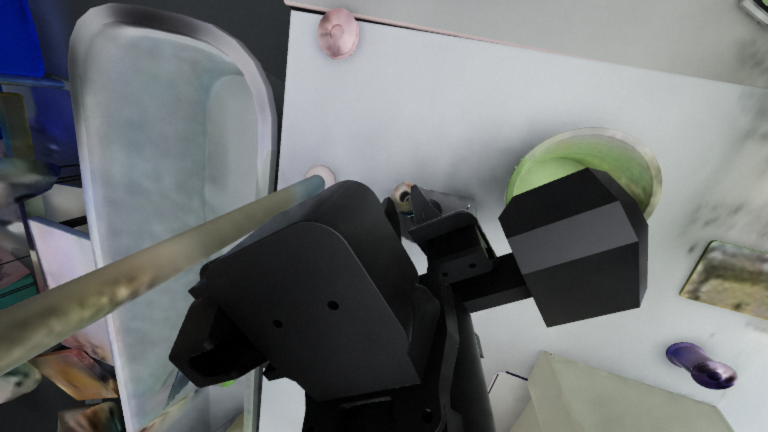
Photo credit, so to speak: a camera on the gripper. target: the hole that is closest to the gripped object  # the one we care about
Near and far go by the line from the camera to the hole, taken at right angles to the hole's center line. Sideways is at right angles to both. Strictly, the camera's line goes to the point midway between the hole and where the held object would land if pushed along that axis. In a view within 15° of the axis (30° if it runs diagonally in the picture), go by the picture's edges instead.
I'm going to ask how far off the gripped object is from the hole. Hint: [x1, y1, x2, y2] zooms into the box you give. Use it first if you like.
[360, 160, 460, 260]
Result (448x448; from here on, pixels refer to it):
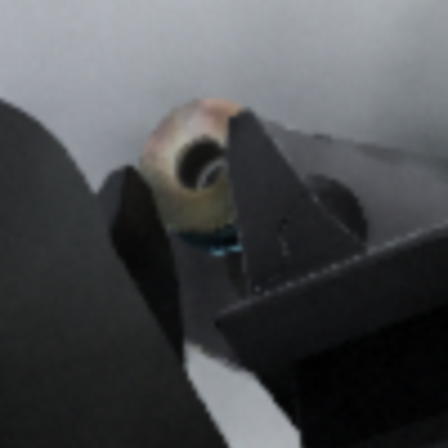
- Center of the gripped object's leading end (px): (226, 188)
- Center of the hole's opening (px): (293, 243)
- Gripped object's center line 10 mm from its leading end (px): (198, 170)
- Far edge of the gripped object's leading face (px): (182, 151)
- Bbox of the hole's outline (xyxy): [225, 173, 365, 315]
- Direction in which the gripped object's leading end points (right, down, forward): [0.52, 0.24, 0.82]
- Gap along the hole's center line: 3 mm
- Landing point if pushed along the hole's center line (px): (235, 195)
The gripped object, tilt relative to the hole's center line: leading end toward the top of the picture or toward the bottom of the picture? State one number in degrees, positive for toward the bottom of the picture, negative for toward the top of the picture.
-3.8
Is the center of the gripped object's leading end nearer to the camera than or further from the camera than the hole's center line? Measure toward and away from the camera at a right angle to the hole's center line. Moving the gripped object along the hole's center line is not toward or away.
Further
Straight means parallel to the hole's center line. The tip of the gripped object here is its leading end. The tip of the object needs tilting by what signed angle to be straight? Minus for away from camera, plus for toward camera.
+5.7°
